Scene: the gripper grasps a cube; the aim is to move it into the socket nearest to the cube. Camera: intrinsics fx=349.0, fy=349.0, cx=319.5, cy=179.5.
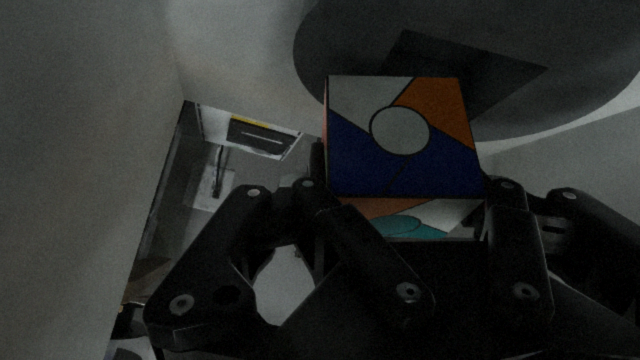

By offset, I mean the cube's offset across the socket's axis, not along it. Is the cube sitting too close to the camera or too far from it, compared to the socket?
Too far
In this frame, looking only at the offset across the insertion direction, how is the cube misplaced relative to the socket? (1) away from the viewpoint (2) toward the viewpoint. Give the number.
1
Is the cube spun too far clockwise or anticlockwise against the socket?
anticlockwise
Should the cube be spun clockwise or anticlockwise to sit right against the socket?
clockwise
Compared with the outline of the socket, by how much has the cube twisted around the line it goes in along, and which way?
Anticlockwise, 8°.
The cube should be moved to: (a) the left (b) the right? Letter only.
b
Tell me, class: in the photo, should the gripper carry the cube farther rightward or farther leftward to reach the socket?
It should carry it farther rightward.
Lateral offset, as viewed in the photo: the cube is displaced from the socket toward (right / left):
Left
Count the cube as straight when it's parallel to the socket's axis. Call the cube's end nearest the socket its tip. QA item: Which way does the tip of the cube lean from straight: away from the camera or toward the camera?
The tip leans 12° away from the camera.
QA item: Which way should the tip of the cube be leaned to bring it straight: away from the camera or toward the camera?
The tip should be leaned 12° toward the camera.
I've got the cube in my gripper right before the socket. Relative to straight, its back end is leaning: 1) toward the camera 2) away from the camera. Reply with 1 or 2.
1
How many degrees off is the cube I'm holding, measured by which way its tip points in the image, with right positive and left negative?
-13°
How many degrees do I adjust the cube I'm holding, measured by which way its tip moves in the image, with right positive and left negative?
13°
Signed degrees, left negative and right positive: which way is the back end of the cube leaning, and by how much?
+13°
